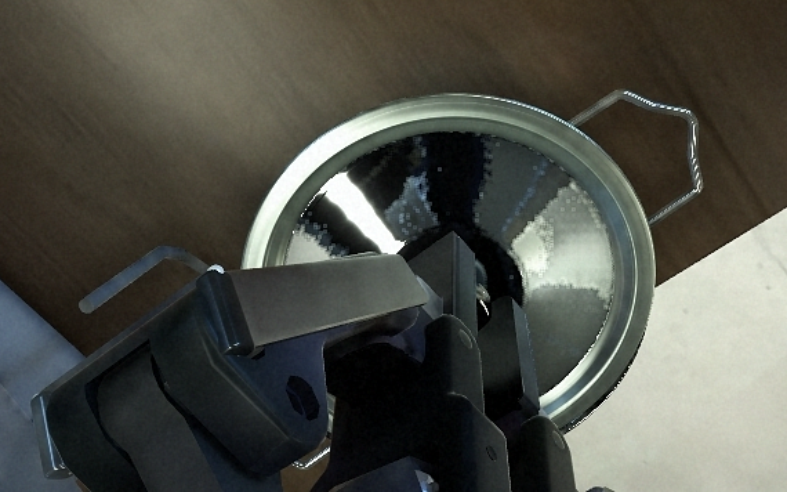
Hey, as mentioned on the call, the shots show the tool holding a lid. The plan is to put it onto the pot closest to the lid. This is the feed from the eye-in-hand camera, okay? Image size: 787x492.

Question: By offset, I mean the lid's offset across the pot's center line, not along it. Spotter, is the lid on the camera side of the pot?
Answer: Yes
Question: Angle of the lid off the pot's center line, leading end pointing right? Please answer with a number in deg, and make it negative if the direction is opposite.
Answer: -1
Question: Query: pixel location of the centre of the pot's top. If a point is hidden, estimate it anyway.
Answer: (450, 308)
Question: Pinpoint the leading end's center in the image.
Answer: (450, 286)
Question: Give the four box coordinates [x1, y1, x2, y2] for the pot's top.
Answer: [245, 115, 651, 469]
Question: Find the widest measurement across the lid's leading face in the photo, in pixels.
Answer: 351
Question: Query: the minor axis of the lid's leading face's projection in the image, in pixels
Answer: 307
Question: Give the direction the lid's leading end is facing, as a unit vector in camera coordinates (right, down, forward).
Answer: [-0.07, -0.37, 0.93]
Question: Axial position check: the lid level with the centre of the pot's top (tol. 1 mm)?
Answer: Yes
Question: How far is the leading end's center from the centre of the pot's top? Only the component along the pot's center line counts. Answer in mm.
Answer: 0.8 mm
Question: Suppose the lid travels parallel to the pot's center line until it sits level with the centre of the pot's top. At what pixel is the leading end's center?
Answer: (450, 285)
